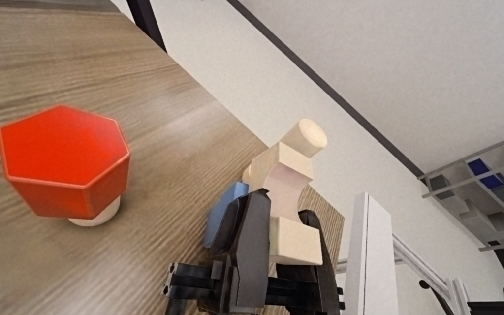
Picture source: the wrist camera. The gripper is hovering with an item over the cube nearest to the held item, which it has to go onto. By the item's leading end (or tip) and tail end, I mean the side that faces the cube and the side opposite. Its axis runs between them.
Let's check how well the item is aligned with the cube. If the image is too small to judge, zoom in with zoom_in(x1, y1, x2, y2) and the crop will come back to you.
zoom_in(190, 110, 350, 270)
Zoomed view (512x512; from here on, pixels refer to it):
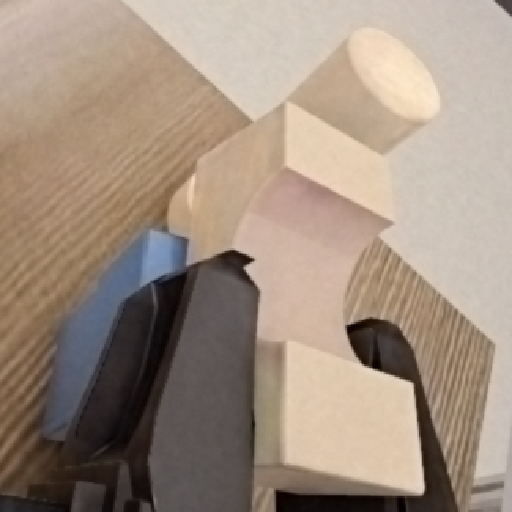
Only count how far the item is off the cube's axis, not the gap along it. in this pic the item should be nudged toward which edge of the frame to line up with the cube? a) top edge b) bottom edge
a
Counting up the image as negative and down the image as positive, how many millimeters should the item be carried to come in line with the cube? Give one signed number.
-5.5 mm
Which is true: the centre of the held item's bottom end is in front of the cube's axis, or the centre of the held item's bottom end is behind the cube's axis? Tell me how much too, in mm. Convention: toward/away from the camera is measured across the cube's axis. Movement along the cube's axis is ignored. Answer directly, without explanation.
2.1 mm behind
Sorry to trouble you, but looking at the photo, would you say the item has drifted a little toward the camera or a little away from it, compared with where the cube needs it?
away
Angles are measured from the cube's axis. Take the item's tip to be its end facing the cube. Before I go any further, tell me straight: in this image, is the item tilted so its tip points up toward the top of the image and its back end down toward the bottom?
Yes
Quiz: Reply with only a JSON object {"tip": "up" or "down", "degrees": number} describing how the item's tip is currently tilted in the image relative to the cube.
{"tip": "up", "degrees": 9}
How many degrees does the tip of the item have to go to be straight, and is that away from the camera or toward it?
2°, away from the camera
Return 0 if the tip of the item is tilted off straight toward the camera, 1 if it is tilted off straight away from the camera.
0
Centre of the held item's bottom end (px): (241, 312)
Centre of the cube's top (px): (204, 304)
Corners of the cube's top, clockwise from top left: (144, 222), (261, 258), (268, 391), (132, 363)
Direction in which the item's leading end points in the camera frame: [-0.60, 0.41, 0.69]
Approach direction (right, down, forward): [-0.50, 0.53, 0.69]
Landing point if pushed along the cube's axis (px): (226, 322)
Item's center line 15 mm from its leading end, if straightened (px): (286, 283)
